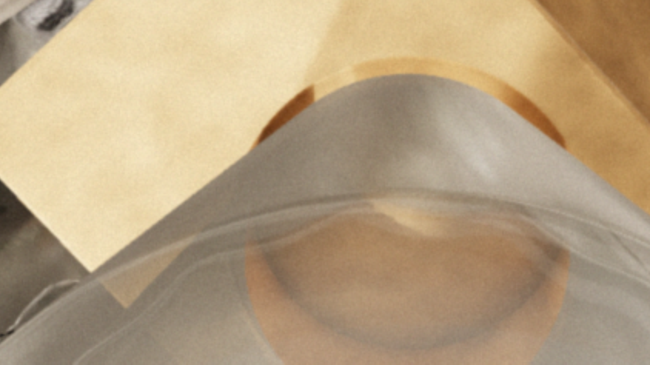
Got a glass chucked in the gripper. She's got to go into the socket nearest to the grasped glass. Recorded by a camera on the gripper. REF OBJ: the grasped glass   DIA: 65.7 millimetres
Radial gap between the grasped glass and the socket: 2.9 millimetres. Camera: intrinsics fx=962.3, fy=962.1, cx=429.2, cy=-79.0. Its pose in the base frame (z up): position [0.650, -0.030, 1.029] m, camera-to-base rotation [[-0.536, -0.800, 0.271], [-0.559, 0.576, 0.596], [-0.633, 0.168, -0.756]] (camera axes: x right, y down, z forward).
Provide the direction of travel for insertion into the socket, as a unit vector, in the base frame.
[0.32, 0.57, -0.76]
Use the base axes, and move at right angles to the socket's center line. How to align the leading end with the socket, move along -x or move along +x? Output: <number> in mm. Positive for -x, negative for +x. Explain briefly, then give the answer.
Move right ≈ 0.4 mm, along [-0.56, -0.53, -0.63]
Move to the far side ≈ 0.1 mm, along [-0.76, 0.63, 0.15]
x: 0.4 × -0.56 + 0.1 × -0.76 = -0.3 mm
Answer: +0.3
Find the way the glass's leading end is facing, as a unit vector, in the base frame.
[0.18, 0.68, -0.71]
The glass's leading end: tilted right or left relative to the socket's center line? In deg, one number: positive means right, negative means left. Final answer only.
0
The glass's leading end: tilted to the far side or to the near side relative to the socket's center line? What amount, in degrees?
far side, 11°
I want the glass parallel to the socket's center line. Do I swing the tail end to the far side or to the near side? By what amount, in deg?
far side, 11°
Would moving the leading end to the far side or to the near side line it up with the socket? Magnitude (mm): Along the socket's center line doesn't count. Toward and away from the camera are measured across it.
far side, 0.1 mm
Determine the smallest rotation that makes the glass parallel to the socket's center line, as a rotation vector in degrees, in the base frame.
[-6, -6, -7]
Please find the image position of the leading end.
[407, 248]
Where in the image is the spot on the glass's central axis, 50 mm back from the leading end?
[407, 322]
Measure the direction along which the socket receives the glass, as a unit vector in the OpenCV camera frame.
[-0.01, -0.06, 1.00]
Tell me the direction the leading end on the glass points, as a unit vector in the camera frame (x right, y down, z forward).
[-0.02, 0.13, 0.99]
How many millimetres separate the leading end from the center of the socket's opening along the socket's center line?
6.1 mm
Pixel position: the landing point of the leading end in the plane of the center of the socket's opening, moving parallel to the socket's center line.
[408, 235]
